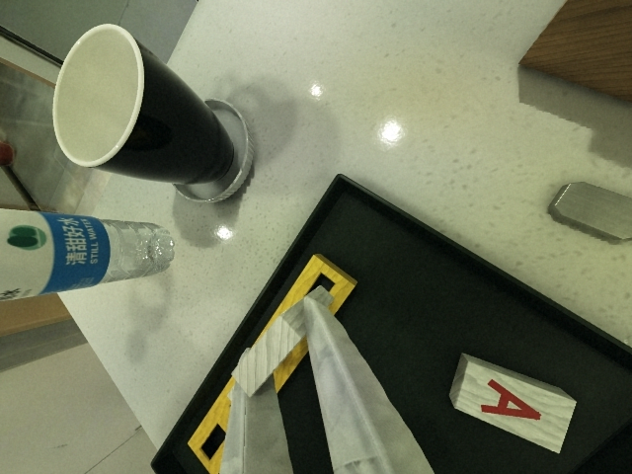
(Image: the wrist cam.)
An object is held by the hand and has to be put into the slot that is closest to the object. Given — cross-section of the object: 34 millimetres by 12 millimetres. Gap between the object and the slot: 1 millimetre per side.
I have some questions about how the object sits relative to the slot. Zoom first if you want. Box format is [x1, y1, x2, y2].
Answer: [260, 250, 400, 390]
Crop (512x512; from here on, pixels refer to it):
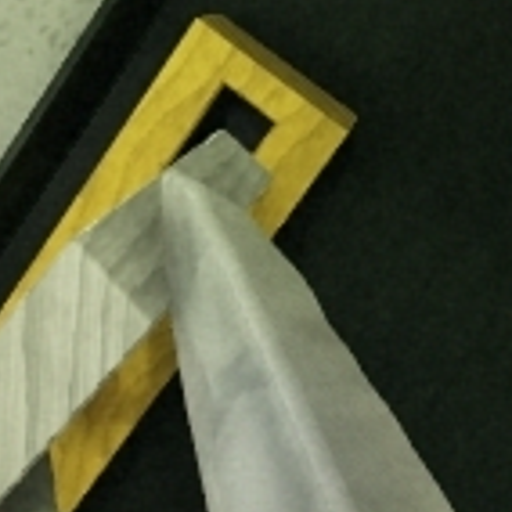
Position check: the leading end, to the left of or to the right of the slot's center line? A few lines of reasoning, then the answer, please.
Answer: Leading end at (188, 221), slot at (203, 168)
Gap along the axis ≈ 31.0 mm
Pushed straight in, it lands at (235, 174)
Its miss has a component of 32.2 px to the right
Scale that way ≈ 4.46 px/mm
Offset = 32.2 / 4.46 = 7.2 mm
Final answer: Right
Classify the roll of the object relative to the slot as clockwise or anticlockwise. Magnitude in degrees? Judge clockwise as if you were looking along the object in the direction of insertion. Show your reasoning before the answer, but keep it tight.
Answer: Across its leading end, its midline runs from (164, 196) to (213, 246)
Matched to the slot, that would run from (162, 198) to (215, 244)
So it's rolled about 5° clockwise
Final answer: Clockwise, 5°
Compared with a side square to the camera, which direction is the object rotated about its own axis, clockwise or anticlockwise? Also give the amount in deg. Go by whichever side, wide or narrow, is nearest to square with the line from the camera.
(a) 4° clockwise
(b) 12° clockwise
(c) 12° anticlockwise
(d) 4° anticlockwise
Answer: d
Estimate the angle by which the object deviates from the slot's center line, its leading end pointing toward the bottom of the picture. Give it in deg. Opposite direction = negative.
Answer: 0
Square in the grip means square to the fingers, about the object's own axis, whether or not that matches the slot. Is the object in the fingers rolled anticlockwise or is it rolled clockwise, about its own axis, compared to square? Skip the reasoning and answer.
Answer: Anticlockwise
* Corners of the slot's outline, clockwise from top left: (223, 81), (276, 123), (184, 254), (134, 211)
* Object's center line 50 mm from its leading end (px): (44, 366)
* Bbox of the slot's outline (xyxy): [134, 81, 276, 254]
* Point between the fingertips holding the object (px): (90, 295)
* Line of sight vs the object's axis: 26°
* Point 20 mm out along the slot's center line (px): (171, 195)
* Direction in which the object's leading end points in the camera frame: [0.30, 0.02, 0.95]
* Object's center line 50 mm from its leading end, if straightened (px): (42, 366)
